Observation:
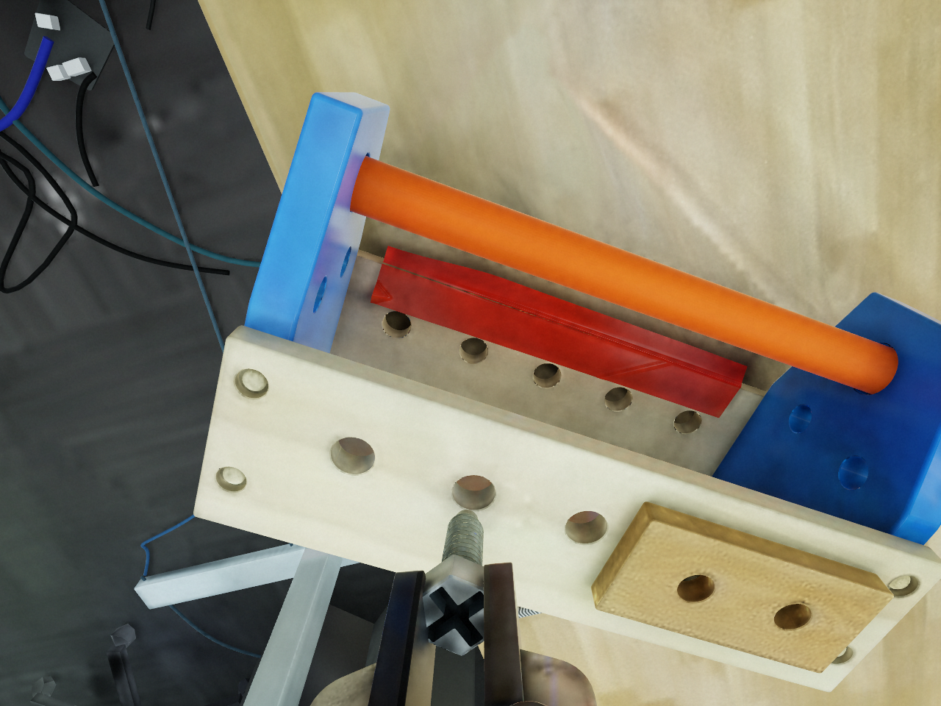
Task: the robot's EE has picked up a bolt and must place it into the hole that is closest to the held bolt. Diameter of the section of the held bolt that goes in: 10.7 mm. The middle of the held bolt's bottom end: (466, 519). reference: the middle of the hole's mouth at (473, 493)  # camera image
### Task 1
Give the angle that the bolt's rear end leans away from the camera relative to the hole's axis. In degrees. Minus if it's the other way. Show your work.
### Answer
If it were straight, the bolt would be seen about 41° from end-on
It's seen about 24° from end-on
Its rear end leans 41 - 24 = 17° nearer to the camera, so its leading end points further from the camera
=> -17
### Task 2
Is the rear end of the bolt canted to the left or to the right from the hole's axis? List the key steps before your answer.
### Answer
Leading end at (466, 519)
50 mm back along its center line: (456, 613)
If it were straight, that would be at (461, 667)
The difference has a component of 5.8 px to the left
At about 4.34 px/mm, that's 5.8 / 4.34 = 1.3 mm
Its rear end leans asin(1.3 / 50) = 1° that way, so its leading end points to the right
=> left
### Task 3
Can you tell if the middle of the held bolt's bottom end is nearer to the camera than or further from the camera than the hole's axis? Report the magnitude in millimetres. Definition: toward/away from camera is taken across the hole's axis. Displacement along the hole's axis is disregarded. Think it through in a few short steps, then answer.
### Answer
Leading end at (466, 519), hole at (473, 493)
Gap along the axis ≈ 7.6 mm
Pushed straight in, it lands at (467, 503)
Its miss has a component of 10.7 px further from the camera
Scale that way ≈ 2.45 px/mm
Offset = 10.7 / 2.45 = 4.4 mm
=> further, 4.4 mm
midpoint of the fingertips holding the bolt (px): (459, 601)
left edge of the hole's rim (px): (452, 492)
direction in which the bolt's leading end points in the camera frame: [0.04, -0.13, 0.99]
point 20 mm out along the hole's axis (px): (472, 537)
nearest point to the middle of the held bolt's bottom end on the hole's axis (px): (473, 509)
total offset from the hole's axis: 4.8 mm
